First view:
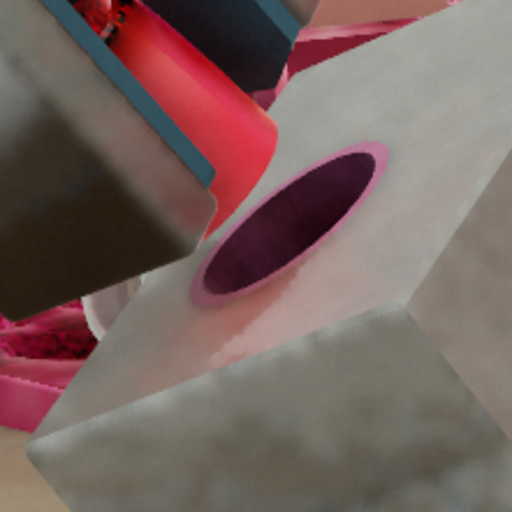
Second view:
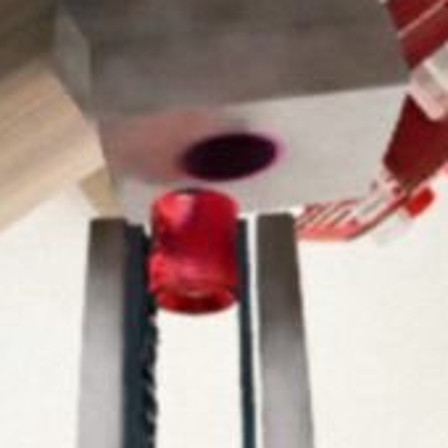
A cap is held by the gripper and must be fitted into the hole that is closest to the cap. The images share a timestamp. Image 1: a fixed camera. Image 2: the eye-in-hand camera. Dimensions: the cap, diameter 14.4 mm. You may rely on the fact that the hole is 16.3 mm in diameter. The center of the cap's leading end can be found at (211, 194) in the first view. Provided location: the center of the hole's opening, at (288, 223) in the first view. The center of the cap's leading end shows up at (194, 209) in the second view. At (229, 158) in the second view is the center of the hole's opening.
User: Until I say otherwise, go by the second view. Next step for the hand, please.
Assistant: Swing the cap's tail end 6.2° right and 4.9° farther from the camera, pivoting on its leading end. Shift the cap 6.8 mm right and 1.9 mm closer to the camera. Then push it straight in.
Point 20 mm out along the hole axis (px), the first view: (129, 23)
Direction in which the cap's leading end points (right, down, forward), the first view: [0.70, 0.67, 0.25]
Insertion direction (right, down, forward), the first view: [0.61, 0.76, 0.23]
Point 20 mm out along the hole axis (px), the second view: (246, 271)
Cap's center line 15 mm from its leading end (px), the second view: (194, 293)
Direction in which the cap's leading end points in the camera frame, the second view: [-0.01, -0.78, 0.63]
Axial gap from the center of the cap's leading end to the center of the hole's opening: 7.4 mm
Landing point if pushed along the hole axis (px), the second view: (189, 169)
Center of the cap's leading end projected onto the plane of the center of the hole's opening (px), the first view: (270, 268)
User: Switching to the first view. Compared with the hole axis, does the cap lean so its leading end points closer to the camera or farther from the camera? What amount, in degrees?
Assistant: Farther, 1.3°
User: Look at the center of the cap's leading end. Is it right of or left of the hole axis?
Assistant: Left
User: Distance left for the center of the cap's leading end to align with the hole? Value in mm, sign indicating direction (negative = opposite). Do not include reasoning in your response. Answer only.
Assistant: -3.2
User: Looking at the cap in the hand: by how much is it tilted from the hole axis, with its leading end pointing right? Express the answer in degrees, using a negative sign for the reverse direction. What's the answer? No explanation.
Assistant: +7.8
